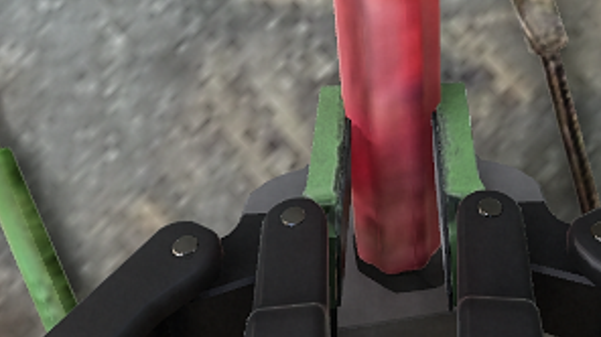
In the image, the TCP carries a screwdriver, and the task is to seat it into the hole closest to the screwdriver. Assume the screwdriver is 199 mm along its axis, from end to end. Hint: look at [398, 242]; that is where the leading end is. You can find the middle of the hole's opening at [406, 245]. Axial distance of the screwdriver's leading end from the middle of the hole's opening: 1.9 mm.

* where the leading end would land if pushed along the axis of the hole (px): [398, 247]
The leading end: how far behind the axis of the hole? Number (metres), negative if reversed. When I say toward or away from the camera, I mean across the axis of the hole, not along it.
-0.0009
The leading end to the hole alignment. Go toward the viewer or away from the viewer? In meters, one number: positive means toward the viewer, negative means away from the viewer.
-0.0009
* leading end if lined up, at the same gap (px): [406, 240]
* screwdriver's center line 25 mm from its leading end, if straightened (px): [400, 170]
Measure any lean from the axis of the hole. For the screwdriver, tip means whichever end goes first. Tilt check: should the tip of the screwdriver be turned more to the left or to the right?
left
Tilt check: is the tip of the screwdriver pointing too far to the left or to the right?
right
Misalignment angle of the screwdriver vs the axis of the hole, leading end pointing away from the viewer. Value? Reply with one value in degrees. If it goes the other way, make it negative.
-1
